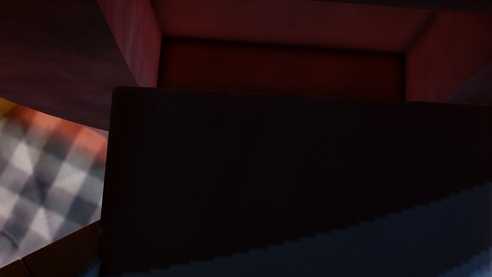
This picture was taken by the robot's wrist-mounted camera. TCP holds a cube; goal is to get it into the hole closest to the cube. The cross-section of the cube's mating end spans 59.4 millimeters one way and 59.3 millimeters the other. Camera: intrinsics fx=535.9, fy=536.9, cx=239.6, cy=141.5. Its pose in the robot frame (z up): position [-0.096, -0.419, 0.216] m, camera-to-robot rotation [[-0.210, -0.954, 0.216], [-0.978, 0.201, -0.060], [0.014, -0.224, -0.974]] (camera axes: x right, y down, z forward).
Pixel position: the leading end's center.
(286, 132)
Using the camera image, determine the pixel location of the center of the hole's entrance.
(291, 79)
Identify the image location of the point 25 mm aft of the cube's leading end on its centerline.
(282, 257)
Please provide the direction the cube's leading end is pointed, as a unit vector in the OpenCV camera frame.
[0.05, -0.98, 0.18]
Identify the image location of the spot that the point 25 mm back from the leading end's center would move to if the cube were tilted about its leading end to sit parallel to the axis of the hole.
(279, 256)
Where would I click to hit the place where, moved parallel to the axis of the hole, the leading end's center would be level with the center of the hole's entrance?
(288, 101)
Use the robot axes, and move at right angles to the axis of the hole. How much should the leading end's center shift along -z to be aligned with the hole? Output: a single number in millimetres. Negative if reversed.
-14
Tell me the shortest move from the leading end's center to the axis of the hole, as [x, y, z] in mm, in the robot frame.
[0.2, 0.7, 13.8]
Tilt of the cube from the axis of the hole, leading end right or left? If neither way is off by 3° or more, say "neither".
neither
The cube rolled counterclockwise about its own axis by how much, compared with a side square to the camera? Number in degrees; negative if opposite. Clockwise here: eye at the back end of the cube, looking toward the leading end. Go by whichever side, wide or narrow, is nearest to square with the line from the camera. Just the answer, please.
-5
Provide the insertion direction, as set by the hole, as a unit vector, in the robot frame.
[0.96, -0.28, 0.00]
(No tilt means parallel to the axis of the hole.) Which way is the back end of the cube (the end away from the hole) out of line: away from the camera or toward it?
Away from the camera
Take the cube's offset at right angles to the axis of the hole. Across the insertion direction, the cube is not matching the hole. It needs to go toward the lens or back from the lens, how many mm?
Toward the lens, 14 mm.
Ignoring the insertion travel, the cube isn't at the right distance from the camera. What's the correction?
Bring it closer to the camera.
